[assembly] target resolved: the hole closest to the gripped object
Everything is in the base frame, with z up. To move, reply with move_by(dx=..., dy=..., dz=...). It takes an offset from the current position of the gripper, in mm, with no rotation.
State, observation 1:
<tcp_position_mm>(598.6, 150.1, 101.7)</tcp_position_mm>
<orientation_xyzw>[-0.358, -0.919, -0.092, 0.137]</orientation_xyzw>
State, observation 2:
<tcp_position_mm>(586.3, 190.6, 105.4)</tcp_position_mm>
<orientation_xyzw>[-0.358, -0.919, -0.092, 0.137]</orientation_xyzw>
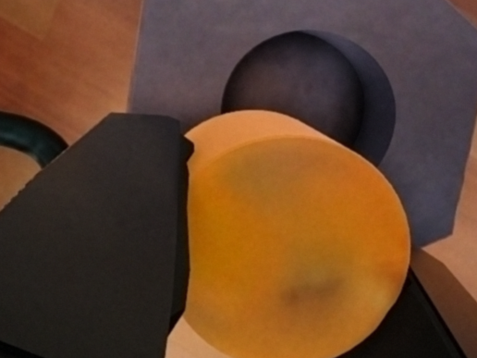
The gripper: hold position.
move_by(dx=0.0, dy=0.0, dz=0.0)
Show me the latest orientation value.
[-0.358, -0.919, -0.092, 0.137]
